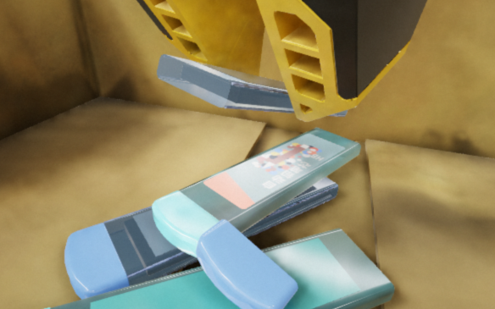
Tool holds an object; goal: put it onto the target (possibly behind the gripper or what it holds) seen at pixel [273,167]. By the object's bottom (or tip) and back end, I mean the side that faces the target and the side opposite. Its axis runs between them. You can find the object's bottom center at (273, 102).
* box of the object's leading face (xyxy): [155, 77, 345, 118]
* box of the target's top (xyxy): [154, 126, 356, 241]
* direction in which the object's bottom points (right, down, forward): [-0.30, 0.90, 0.31]
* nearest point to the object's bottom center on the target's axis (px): (280, 108)
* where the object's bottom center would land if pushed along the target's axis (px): (268, 160)

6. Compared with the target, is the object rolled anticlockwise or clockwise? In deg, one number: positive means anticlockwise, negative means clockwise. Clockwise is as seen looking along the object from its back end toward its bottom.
4

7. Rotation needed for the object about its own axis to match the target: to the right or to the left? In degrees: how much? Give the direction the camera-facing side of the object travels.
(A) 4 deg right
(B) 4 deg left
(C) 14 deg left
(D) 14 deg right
B

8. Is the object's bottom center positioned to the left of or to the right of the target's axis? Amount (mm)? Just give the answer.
3 mm left

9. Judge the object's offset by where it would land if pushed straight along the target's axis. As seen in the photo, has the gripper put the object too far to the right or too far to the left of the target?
It has put it too far to the left.

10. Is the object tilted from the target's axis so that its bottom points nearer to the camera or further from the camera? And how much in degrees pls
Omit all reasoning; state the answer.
12 deg nearer

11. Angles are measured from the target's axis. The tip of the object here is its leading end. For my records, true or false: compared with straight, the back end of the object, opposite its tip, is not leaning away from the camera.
False

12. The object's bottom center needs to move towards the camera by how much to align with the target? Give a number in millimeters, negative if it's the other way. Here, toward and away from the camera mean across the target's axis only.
6

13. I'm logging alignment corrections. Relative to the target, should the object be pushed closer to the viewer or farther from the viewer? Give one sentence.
It should be pushed closer to the viewer.
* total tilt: 18 deg
